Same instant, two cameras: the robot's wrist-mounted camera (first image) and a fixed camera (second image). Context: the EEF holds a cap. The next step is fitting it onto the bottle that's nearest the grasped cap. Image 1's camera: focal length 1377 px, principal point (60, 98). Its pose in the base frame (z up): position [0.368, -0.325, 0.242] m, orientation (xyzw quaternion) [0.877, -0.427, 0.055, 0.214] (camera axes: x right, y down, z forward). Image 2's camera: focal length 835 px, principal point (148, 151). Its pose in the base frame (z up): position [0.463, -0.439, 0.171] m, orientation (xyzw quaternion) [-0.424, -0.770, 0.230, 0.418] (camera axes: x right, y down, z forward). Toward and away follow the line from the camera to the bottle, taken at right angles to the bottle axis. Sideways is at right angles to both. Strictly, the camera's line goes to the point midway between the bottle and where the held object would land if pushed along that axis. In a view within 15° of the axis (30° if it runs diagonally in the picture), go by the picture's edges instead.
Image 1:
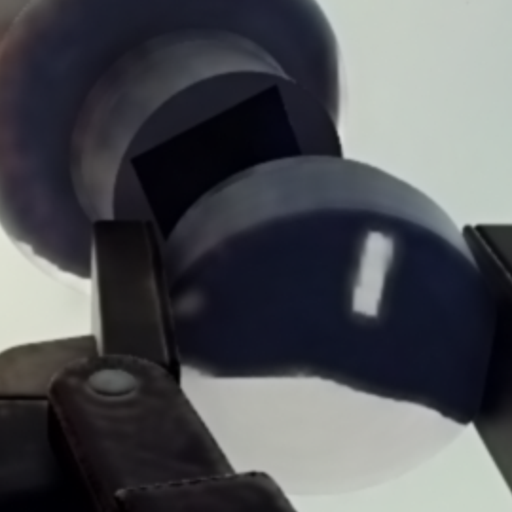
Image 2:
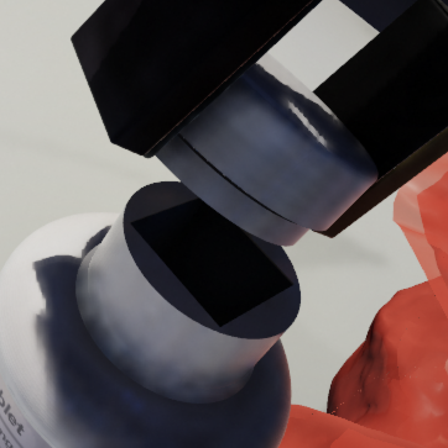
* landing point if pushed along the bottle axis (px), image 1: (261, 242)
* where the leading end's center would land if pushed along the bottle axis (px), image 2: (171, 213)
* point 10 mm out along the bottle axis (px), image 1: (262, 220)
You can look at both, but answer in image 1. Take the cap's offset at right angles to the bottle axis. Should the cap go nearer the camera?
Yes
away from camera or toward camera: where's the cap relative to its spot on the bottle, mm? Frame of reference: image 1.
away from camera, 9.3 mm
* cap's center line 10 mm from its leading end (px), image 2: (252, 110)
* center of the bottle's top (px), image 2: (214, 254)
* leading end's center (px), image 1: (303, 285)
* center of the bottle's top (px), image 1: (230, 188)
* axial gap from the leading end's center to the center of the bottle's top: 12.4 mm
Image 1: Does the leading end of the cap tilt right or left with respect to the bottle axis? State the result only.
right
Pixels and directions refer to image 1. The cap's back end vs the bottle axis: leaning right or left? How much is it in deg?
16° left
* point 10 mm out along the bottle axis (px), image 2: (247, 211)
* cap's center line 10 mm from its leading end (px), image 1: (316, 333)
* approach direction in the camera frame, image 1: [-0.28, -0.33, 0.90]
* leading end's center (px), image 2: (208, 158)
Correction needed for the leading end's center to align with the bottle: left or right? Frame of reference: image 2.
right
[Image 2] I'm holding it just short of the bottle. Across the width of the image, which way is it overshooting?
To the left.
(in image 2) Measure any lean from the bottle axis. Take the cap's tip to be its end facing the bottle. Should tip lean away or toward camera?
away
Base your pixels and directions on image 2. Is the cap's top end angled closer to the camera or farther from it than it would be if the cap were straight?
It's angled farther from the camera.
